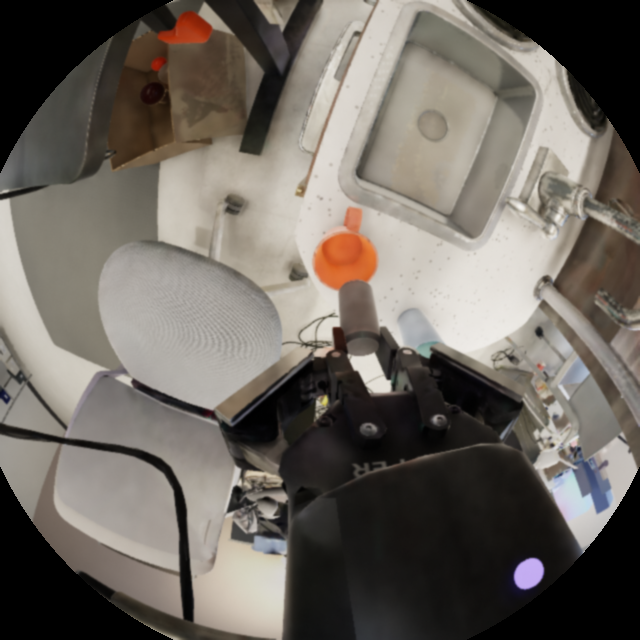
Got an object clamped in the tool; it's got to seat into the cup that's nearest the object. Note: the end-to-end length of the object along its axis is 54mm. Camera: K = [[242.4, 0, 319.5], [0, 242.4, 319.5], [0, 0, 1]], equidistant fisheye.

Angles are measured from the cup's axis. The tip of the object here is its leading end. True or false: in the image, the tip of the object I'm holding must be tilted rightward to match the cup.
False

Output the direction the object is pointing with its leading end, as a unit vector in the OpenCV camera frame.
[0.01, -0.78, 0.62]

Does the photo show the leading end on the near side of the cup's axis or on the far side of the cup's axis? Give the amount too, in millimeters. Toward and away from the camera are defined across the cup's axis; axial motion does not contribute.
Far side, 13.2 mm

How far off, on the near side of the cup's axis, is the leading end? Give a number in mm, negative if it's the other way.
-13.2

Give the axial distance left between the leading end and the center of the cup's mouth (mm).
25.8 mm

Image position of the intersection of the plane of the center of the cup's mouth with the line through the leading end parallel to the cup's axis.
(351,275)

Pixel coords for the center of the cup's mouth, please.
(345,263)

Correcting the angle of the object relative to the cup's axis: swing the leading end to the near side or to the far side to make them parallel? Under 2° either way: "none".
Far side

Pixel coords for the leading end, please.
(355,290)
